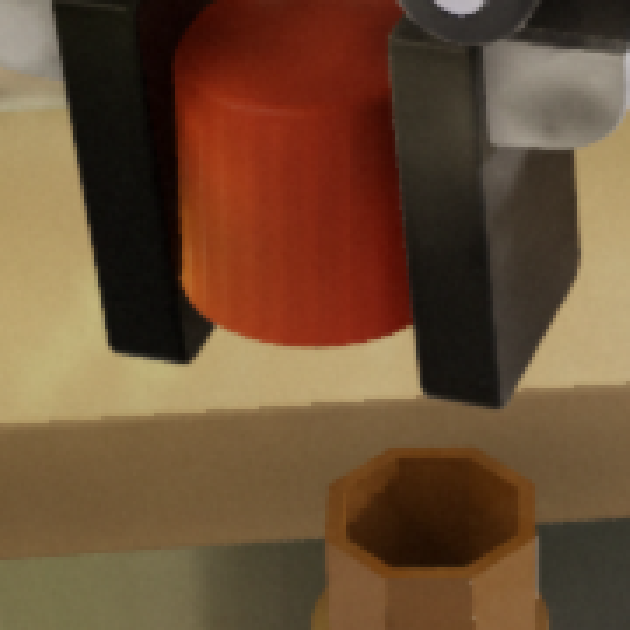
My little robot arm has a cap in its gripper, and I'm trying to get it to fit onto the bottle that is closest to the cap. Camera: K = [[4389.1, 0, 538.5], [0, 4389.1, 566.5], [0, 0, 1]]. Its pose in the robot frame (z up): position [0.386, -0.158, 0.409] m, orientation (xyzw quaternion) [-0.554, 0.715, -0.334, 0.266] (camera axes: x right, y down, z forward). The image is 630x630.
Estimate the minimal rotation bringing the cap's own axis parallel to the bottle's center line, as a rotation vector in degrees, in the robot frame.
[0, -3, 0]
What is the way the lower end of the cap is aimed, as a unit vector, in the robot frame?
[-0.05, 0.01, -1.00]
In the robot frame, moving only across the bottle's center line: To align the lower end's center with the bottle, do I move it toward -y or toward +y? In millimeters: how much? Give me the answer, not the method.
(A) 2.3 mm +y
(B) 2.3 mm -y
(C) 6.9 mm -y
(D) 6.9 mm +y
C
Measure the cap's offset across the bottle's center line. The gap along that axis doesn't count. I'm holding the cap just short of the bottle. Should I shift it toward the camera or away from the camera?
I should shift it toward the camera.
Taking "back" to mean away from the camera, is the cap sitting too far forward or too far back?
too far back
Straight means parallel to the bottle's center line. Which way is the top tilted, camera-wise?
Away from the camera.
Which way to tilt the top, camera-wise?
Toward the camera.
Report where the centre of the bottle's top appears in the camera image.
(429, 511)
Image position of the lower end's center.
(318, 272)
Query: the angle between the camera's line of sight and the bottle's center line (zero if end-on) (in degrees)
51
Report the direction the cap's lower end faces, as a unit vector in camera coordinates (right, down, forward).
[0.02, 0.80, 0.60]
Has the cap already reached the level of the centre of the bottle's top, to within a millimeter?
No
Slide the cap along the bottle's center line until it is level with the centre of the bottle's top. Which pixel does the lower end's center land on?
(328, 463)
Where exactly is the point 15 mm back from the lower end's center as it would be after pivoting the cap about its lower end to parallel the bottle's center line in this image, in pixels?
(310, 120)
